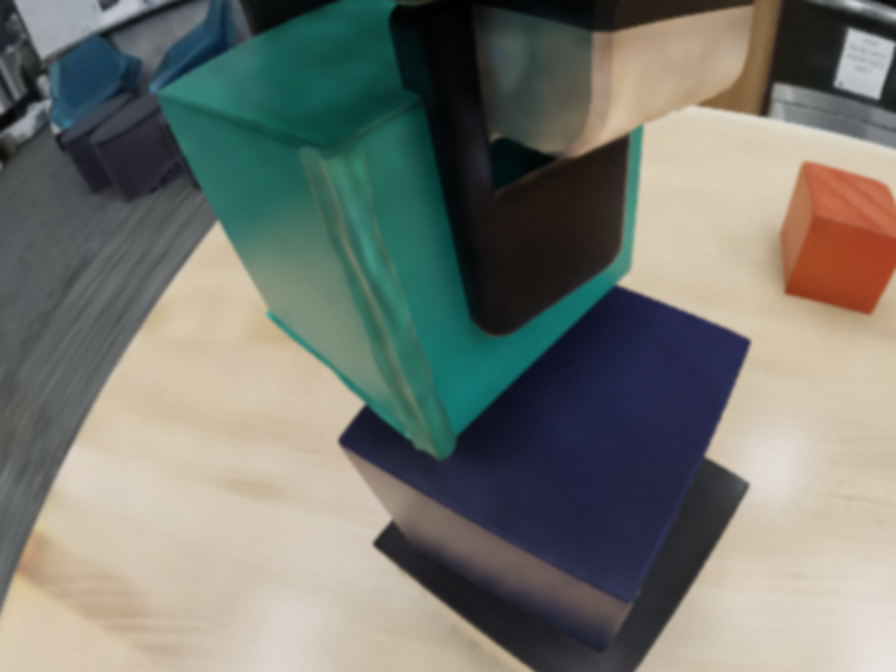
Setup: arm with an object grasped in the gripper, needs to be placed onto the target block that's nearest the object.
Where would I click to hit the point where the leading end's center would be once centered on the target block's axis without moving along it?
[554, 360]

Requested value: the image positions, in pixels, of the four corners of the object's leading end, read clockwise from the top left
[264, 318], [445, 183], [636, 272], [438, 467]

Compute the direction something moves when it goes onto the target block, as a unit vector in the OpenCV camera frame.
[0.08, 0.53, 0.85]

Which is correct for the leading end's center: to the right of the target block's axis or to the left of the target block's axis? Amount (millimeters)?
15.4 mm left

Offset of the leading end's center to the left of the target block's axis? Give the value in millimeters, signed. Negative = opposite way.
15.4

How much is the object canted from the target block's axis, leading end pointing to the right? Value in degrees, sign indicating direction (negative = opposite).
0.2

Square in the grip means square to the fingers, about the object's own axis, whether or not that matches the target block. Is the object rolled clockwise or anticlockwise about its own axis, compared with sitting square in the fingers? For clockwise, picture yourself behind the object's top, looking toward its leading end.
anticlockwise

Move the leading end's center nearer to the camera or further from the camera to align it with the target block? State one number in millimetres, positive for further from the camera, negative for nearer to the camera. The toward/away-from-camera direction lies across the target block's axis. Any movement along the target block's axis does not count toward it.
-17.8

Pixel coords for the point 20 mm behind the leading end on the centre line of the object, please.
[416, 191]

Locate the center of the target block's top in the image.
[555, 384]

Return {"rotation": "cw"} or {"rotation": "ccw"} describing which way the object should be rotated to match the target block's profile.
{"rotation": "ccw"}

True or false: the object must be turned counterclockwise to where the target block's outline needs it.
True

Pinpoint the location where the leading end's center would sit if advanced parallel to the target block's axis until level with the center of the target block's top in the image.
[447, 315]

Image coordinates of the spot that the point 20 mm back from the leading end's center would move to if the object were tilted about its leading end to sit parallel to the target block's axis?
[417, 191]

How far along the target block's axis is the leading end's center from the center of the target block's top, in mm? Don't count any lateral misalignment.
5.9 mm

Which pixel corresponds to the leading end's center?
[441, 291]
